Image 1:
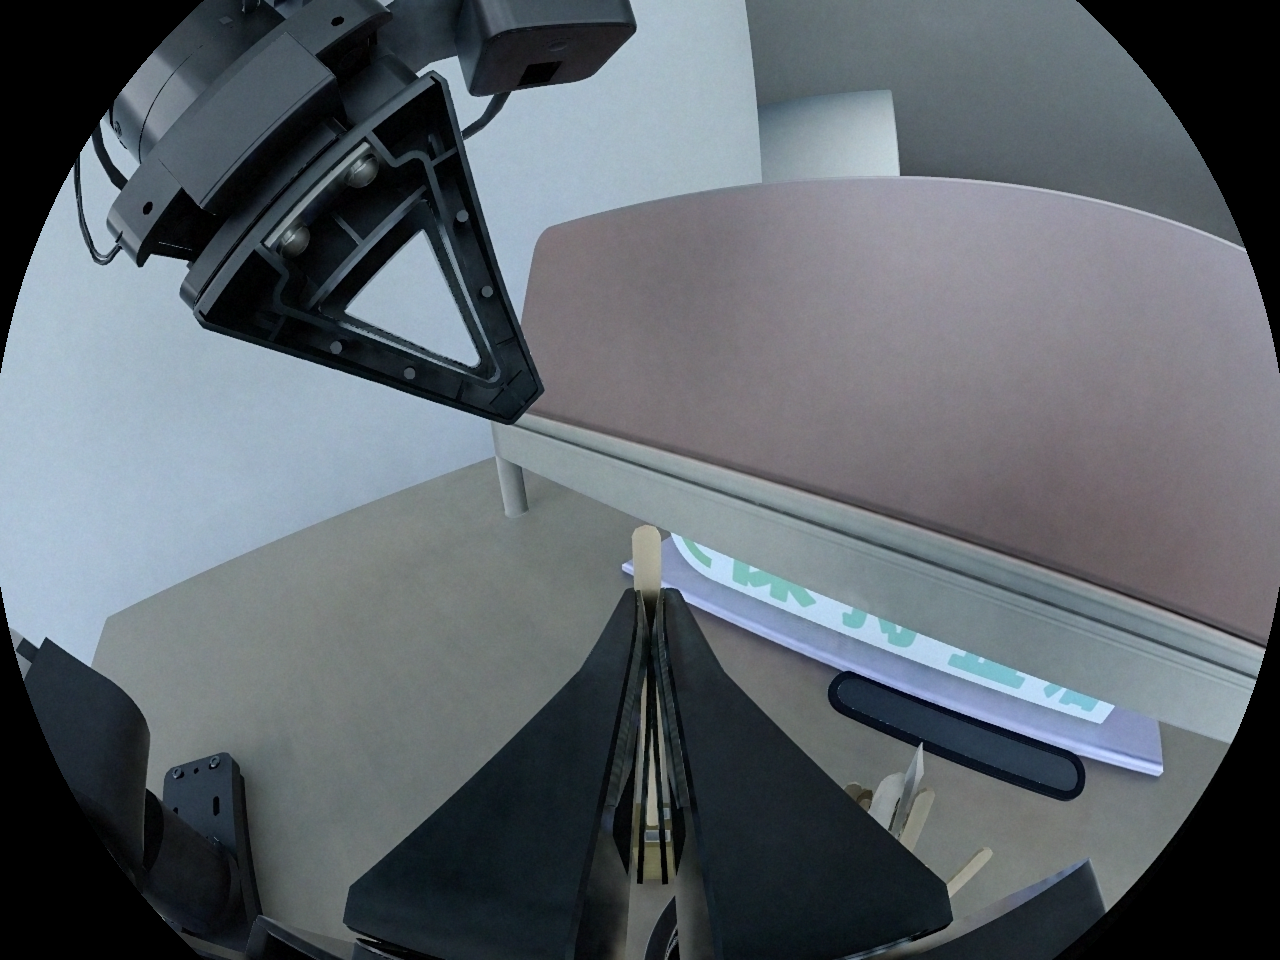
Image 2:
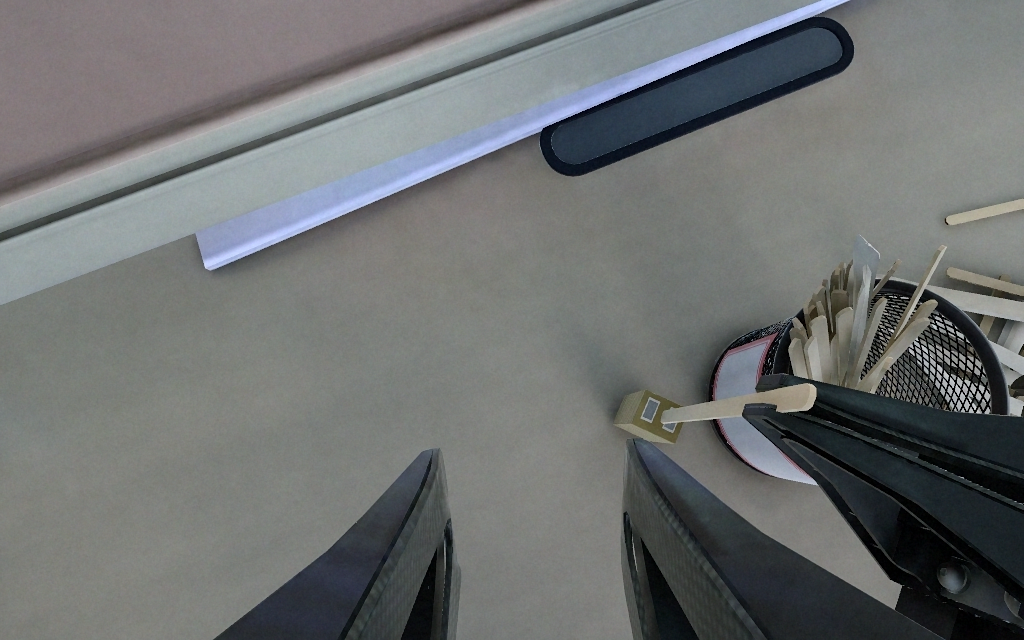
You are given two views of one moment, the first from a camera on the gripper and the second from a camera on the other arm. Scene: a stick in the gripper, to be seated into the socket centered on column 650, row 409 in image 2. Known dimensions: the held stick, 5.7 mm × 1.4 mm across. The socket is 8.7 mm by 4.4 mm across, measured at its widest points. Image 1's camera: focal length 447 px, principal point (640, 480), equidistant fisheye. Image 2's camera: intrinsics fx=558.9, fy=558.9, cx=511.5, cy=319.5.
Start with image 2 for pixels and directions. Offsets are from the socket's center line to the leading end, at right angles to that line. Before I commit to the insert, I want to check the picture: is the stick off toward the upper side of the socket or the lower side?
It's off toward the lower side in the picture.

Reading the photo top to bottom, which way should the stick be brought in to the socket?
Toward the top

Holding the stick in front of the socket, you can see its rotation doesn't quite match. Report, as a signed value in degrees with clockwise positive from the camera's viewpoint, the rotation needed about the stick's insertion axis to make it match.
+8 degrees

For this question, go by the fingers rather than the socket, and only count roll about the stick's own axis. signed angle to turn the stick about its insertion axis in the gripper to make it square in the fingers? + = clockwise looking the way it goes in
+8°

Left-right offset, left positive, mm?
-5 mm

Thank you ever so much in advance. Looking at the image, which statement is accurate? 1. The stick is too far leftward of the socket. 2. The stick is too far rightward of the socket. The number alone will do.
2

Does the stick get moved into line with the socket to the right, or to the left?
left
